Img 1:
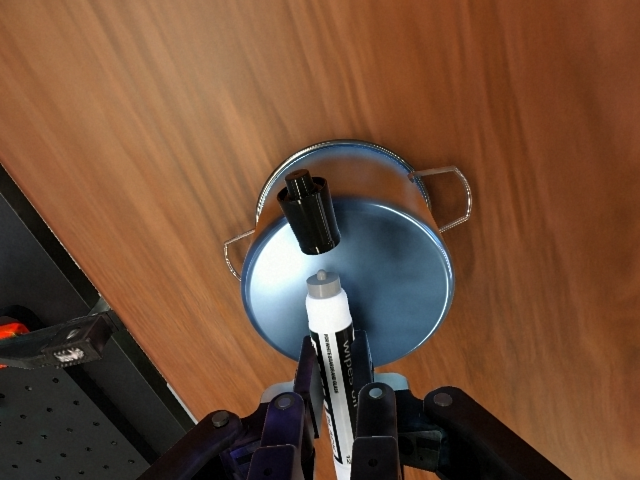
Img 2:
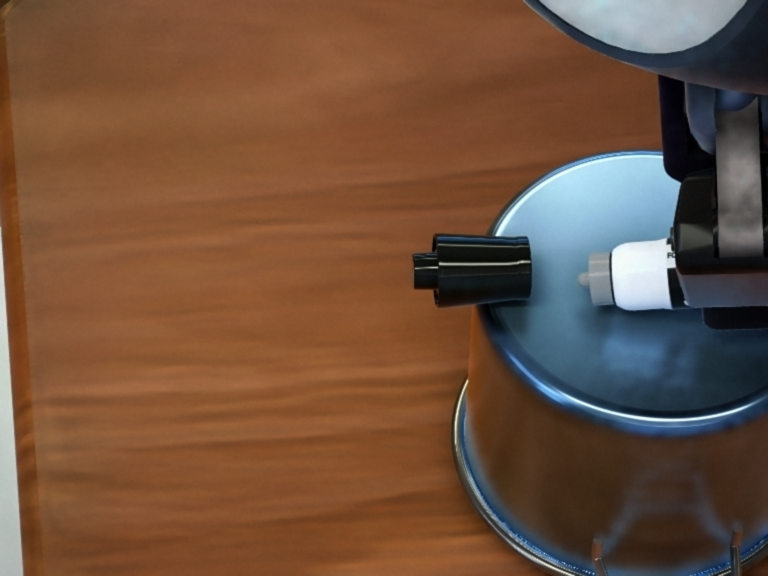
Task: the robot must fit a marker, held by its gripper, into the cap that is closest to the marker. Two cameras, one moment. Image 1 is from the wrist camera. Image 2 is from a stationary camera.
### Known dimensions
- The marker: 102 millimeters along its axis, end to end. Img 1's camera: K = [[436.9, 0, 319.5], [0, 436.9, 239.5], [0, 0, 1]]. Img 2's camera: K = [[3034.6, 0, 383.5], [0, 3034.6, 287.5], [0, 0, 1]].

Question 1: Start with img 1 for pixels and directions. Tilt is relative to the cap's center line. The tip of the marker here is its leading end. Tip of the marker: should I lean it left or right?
Left.

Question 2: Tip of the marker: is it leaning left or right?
Right.

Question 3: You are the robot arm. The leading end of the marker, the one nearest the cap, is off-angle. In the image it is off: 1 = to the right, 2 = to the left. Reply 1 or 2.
1

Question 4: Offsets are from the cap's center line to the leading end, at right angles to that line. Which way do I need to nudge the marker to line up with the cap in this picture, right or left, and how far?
Right, 3.3 mm

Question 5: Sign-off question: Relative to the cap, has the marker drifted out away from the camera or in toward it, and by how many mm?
Out away from the camera, 1.9 mm

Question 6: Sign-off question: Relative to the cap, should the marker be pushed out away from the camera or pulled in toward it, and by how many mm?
In toward the camera, 1.9 mm

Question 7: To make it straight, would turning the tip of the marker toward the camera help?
Yes

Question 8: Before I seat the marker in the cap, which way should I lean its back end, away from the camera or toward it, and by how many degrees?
Away from the camera, by 11 degrees.

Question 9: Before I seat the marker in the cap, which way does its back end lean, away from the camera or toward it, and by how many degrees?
Toward the camera, by 11 degrees.
